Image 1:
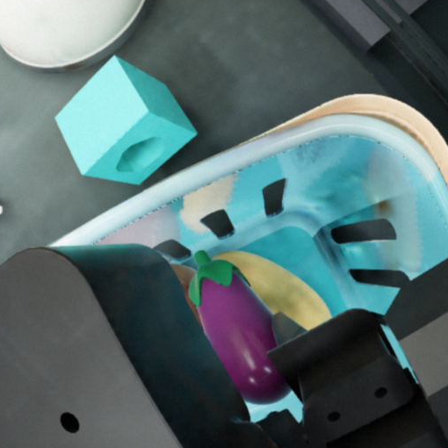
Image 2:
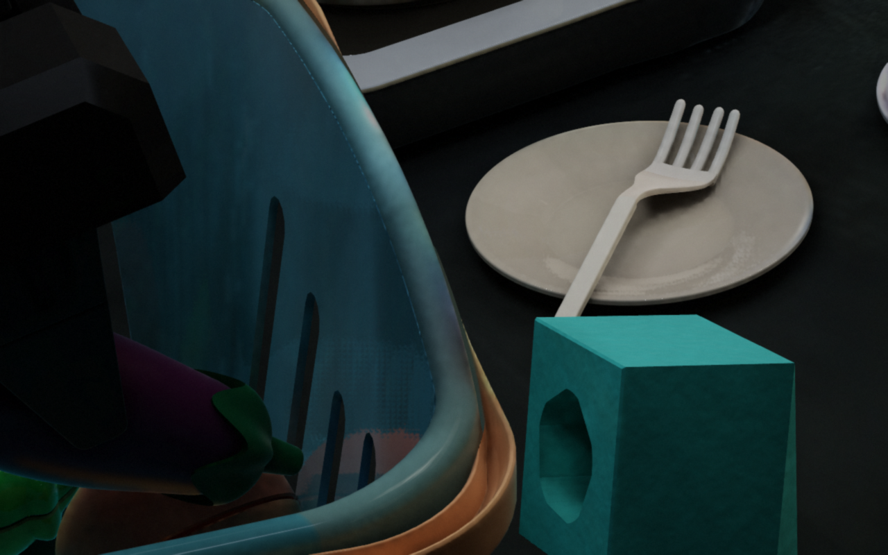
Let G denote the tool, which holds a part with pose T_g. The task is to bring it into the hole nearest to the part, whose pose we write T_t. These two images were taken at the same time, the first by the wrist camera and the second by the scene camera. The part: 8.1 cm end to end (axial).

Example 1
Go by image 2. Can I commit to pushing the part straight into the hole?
No. Tilt the part's tail end 15.1° down in the image and 8.2° away from the camera, pivoting on its leading end. Then slide it straight in.
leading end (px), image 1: [198, 252]
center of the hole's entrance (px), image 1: [141, 155]
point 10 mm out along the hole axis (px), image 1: [149, 169]
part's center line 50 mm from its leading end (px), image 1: [245, 339]
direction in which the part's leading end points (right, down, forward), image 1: [-0.47, -0.74, 0.48]
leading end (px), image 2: [299, 462]
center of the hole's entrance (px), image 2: [564, 455]
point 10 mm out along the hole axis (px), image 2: [522, 457]
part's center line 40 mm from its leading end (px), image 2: [132, 418]
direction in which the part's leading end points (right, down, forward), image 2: [0.85, 0.26, 0.46]
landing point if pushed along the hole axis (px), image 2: [564, 453]
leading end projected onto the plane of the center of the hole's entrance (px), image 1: [140, 155]

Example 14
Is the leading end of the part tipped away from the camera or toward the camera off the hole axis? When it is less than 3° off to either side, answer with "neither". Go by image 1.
away
